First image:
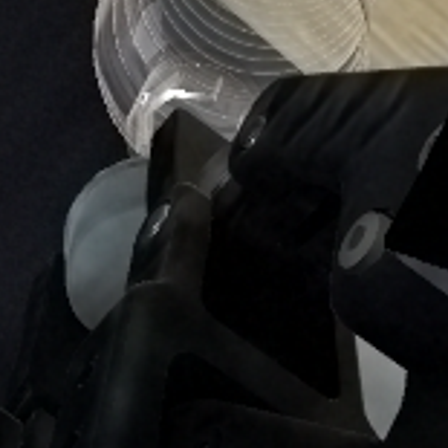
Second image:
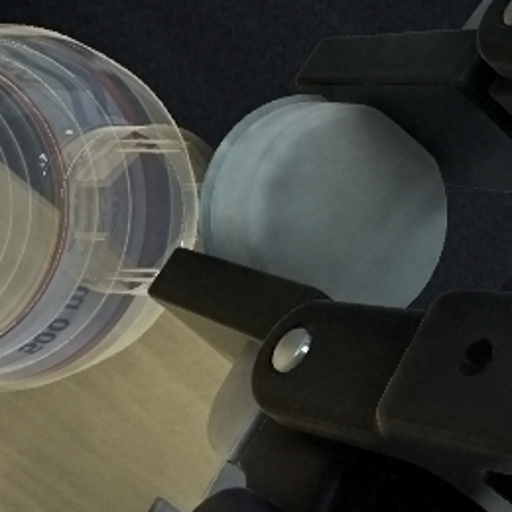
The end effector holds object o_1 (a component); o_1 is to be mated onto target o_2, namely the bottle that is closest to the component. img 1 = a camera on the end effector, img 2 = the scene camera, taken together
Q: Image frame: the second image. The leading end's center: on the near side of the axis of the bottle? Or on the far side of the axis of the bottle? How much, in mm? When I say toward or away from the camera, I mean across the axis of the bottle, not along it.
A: 0.5 mm to the near side

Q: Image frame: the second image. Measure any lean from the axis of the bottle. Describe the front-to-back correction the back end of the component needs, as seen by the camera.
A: Leaning away from the camera

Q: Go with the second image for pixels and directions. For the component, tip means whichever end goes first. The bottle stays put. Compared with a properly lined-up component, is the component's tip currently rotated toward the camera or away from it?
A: The tip is rotated 12° away from the camera.

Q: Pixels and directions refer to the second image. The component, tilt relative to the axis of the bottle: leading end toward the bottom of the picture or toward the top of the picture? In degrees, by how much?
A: 4 degrees up

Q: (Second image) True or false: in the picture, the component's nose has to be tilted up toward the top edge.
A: False

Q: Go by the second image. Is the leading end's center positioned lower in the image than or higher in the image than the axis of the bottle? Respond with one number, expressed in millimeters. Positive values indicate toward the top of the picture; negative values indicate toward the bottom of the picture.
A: 0.3
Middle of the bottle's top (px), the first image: (189, 142)
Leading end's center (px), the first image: (153, 239)
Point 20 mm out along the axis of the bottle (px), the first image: (167, 195)
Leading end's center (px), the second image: (305, 212)
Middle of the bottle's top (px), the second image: (164, 210)
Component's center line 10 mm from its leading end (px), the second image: (344, 218)
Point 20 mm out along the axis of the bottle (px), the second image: (246, 212)
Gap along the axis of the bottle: 33.2 mm
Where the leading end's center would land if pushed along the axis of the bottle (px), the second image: (161, 209)
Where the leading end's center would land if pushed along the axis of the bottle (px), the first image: (192, 143)

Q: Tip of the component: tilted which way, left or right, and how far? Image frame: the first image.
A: 10° to the left

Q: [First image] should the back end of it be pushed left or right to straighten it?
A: left
